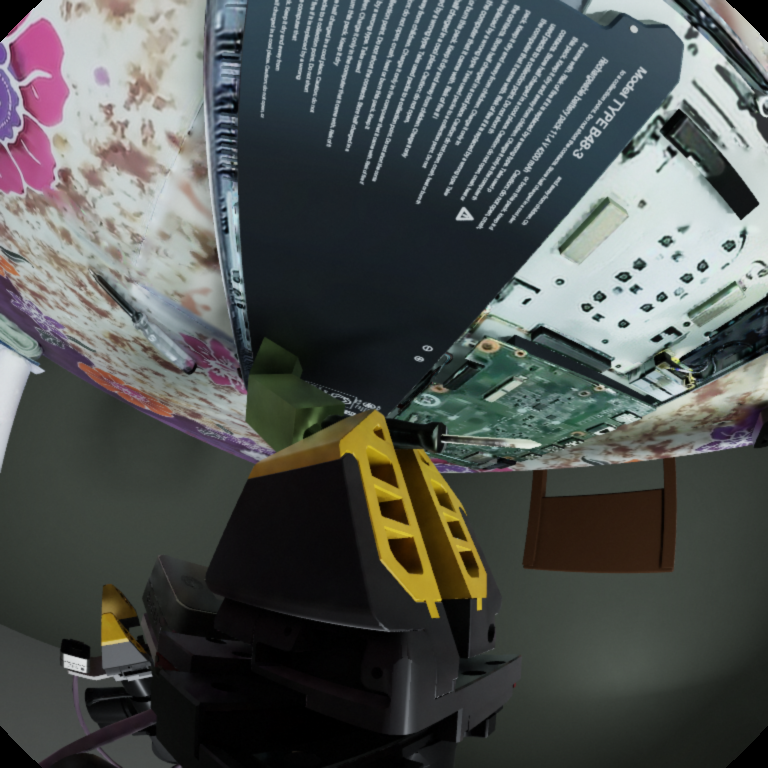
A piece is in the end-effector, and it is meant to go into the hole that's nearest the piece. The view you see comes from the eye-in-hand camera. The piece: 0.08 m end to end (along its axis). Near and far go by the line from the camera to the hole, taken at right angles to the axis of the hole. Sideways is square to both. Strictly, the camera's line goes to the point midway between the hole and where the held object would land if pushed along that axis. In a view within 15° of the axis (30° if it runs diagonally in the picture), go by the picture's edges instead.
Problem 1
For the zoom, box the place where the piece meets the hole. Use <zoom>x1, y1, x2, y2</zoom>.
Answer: <zoom>280, 370, 380, 470</zoom>
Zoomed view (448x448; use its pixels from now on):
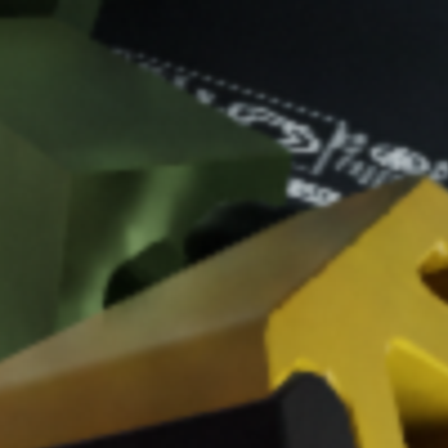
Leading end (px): (212, 257)
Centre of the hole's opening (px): (155, 299)
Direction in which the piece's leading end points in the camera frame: [-0.75, 0.02, 0.67]
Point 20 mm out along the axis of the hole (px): (294, 401)
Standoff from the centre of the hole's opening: 3.8 mm
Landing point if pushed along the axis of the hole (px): (188, 241)
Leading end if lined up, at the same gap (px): (178, 317)
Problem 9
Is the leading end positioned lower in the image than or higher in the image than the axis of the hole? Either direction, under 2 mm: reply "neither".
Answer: Higher
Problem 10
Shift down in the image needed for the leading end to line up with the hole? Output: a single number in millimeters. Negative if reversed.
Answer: 5.8
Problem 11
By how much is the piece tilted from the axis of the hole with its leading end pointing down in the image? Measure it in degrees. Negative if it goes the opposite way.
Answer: 17
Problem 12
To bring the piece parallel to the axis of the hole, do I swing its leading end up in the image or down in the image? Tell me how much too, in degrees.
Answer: 17° up
